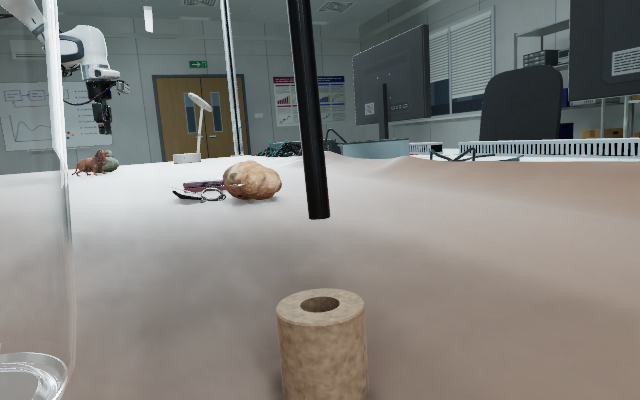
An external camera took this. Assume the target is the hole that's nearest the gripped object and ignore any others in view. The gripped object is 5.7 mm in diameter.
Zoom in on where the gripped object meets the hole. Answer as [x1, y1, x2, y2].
[190, 100, 420, 330]
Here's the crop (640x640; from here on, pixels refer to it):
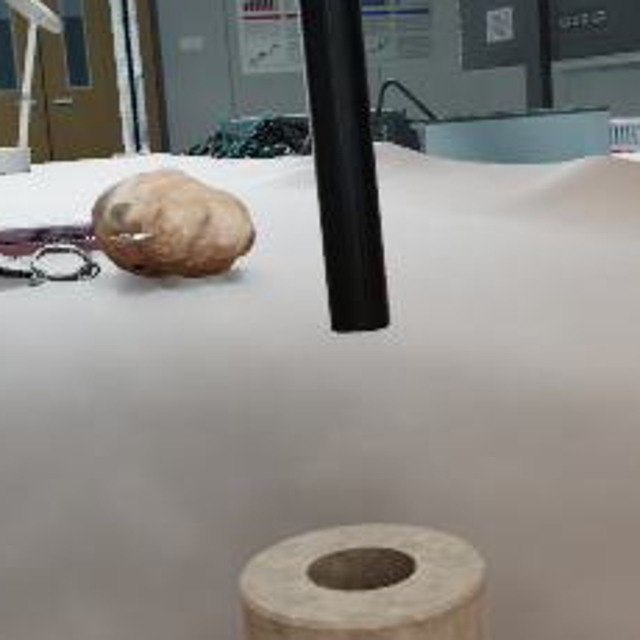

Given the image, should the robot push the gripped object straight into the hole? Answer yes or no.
Yes. It's lined up and straight, so push it straight in.
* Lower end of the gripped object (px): [360, 326]
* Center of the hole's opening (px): [361, 568]
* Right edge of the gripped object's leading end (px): [391, 323]
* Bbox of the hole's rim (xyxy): [307, 547, 416, 591]
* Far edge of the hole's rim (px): [360, 547]
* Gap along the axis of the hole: 25 mm
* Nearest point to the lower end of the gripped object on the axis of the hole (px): [344, 326]
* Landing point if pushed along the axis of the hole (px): [377, 569]
